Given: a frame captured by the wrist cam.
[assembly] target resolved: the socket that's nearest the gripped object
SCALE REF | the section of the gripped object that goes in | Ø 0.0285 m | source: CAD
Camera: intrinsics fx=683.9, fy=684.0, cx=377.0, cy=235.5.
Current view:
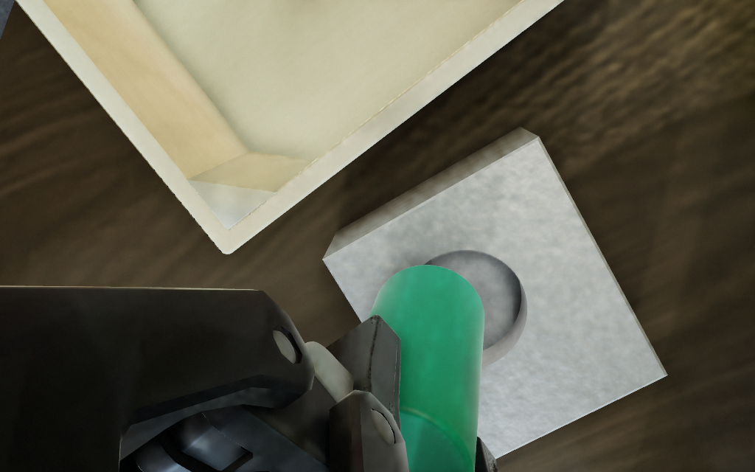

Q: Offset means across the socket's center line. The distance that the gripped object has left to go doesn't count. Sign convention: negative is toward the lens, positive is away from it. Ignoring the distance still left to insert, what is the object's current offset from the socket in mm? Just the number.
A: -3

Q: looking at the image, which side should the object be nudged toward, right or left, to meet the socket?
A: right

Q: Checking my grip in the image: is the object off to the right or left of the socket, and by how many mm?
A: Left, 9 mm

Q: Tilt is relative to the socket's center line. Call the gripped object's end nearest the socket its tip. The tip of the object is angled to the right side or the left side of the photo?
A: It is angled to the right side.

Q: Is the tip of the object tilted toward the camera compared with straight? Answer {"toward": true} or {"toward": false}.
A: {"toward": true}

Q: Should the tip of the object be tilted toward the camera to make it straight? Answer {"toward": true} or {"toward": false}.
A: {"toward": false}
